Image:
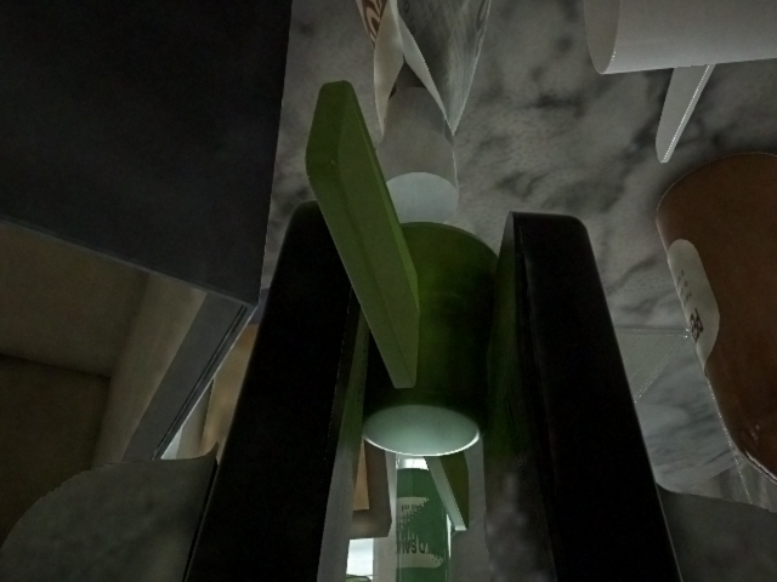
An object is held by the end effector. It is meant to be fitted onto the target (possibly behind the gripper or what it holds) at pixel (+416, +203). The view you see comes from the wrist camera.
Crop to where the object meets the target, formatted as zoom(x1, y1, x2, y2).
zoom(150, 0, 620, 470)
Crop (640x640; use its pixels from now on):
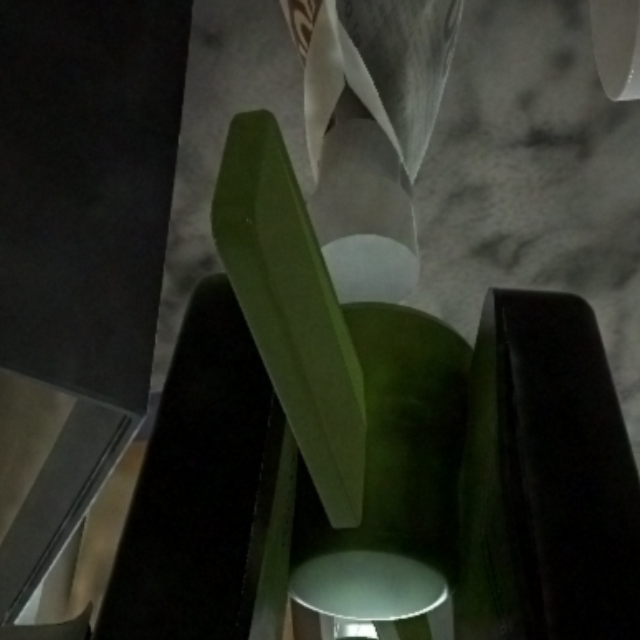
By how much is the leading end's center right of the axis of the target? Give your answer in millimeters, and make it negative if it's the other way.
0.4
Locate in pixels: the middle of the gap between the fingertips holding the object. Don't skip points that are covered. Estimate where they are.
(376, 386)
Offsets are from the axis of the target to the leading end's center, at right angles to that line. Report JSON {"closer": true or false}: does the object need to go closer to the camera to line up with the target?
{"closer": true}
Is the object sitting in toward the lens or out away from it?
out
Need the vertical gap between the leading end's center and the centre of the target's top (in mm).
7.4
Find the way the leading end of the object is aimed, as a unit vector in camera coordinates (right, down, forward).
[0.06, -0.79, 0.61]
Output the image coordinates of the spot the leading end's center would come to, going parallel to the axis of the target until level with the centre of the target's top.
(368, 292)
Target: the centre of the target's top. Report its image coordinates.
(362, 276)
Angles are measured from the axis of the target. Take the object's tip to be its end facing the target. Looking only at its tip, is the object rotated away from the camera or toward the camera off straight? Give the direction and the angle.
Away from the camera, 2°
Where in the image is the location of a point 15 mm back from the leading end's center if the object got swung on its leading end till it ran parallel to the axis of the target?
(379, 522)
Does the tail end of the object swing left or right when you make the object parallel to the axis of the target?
right
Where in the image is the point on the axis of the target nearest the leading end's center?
(365, 344)
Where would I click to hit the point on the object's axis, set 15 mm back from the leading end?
(365, 518)
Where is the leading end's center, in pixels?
(371, 359)
